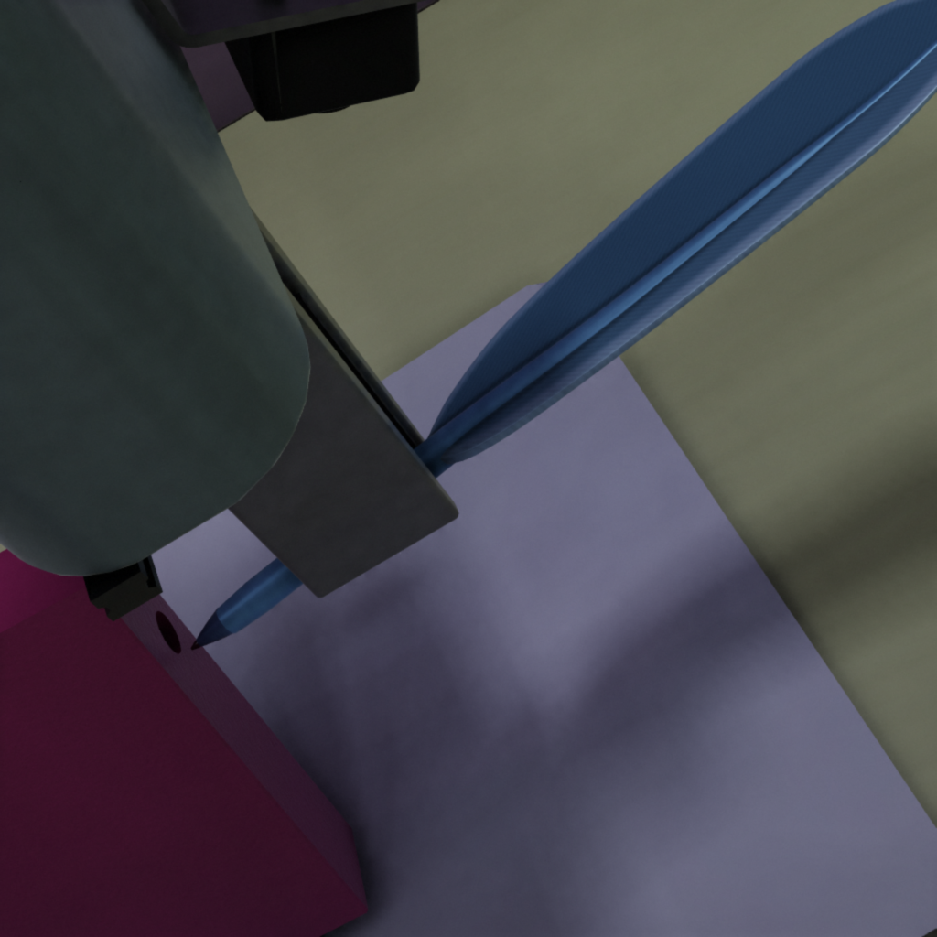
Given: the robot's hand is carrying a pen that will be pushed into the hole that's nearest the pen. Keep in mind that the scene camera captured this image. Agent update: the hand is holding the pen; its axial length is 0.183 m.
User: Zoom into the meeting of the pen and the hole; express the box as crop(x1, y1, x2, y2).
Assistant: crop(100, 510, 320, 730)
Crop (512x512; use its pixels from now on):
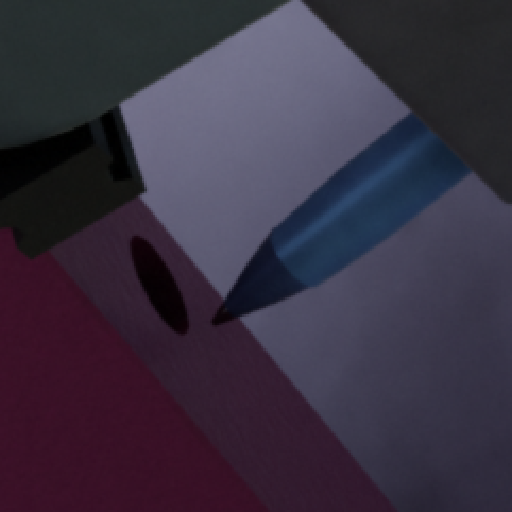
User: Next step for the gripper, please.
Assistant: Tilt the pen's back end 10° down in the image and 7° away from the camera, pivoting on its leading end. Shift the pen 4.8 mm up in the image. Then guide it straight in.
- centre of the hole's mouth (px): (159, 285)
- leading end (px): (213, 323)
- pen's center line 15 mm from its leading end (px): (350, 212)
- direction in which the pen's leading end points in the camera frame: [-0.76, 0.61, 0.22]
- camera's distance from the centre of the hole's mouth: 36.6 cm
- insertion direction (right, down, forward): [-0.88, 0.47, 0.11]
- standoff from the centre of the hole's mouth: 2.6 mm
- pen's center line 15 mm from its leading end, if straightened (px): (374, 237)
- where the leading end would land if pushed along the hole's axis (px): (186, 338)
